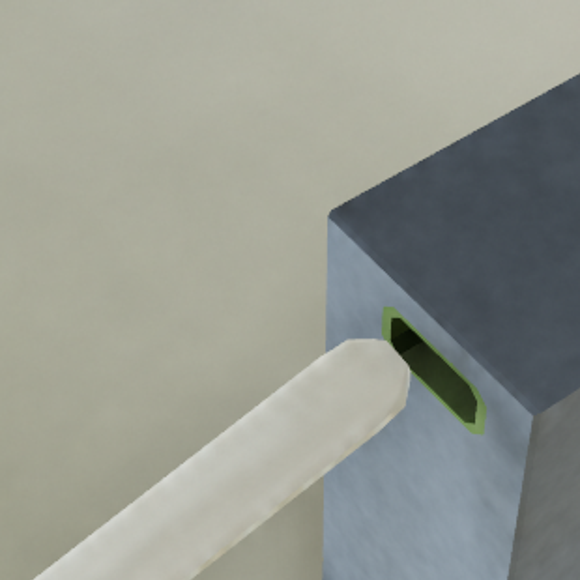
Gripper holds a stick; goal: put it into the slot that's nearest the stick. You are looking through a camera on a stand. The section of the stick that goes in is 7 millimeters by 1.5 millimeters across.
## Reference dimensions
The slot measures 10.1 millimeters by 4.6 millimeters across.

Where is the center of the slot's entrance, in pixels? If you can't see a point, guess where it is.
[432, 370]
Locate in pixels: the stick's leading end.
[398, 356]
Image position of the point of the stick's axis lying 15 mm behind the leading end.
[233, 484]
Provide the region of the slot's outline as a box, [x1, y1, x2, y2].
[390, 317, 477, 423]
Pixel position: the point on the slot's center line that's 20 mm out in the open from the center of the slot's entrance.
[216, 502]
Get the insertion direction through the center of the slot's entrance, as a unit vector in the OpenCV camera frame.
[0.74, -0.51, 0.44]
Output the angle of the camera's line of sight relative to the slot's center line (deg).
65
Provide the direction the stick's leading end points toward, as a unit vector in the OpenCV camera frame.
[0.76, -0.62, 0.16]
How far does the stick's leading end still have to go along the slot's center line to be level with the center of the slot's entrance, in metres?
0.0043 m
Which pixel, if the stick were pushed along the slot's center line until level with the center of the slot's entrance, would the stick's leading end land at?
[443, 328]
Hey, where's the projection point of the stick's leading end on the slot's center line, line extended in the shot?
[388, 397]
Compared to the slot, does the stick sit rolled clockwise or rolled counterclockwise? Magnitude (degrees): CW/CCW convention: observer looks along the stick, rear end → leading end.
5° clockwise
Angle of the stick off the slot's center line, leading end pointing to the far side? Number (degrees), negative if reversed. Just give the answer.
-16
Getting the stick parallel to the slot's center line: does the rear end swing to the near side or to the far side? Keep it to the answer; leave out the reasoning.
Near side
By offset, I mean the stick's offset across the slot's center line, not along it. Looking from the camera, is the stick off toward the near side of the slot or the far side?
Near side
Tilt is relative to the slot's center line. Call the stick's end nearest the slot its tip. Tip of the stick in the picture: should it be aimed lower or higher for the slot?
lower
